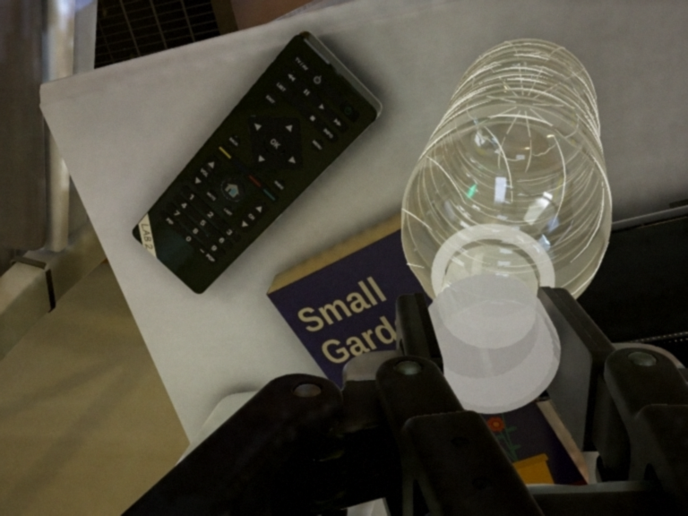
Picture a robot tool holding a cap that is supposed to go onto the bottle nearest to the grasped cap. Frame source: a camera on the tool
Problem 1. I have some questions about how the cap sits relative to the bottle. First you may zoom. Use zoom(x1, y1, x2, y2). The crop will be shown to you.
zoom(400, 240, 580, 420)
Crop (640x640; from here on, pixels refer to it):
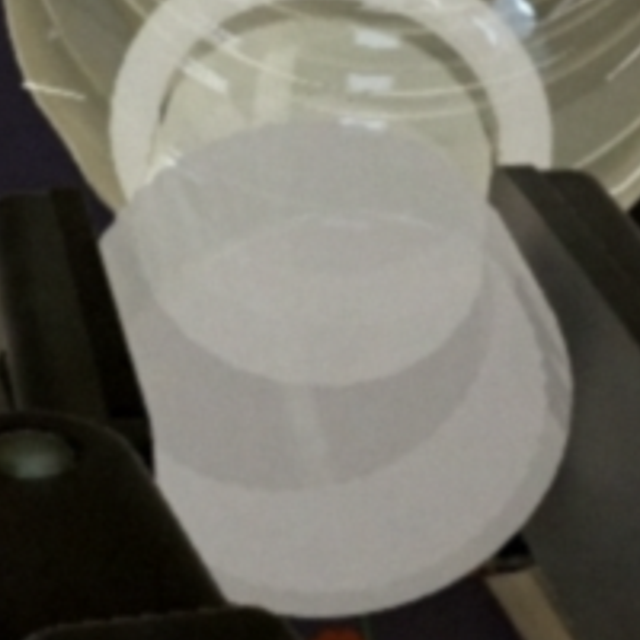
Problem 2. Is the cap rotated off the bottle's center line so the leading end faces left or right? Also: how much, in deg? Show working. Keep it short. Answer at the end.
Leading end at (297, 322)
10 mm back along its center line: (327, 397)
If it were straight, that would be at (281, 410)
The difference has a component of 42.9 px right
At about 16.6 px/mm, that's 42.9 / 16.6 = 2.6 mm
Its back end leans asin(2.6 / 10) = 15° that way, so its leading end points left
Answer: left, 15 degrees
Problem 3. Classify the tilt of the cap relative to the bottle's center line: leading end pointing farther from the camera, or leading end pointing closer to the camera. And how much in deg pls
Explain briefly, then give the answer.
Leading end at (297, 322)
10 mm back along its center line: (327, 397)
If it were straight, that would be at (281, 410)
The difference has a component of 17.7 px closer to the camera
At about 13.21 px/mm, that's 17.7 / 13.21 = 1.3 mm
Its back end leans asin(1.3 / 10) = 7° that way, so its leading end points farther from the camera
Answer: farther, 7 degrees
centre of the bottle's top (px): (307, 243)
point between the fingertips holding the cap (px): (275, 314)
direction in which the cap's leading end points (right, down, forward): [0.00, -0.37, 0.93]
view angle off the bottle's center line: 32 degrees
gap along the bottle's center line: 10.6 mm
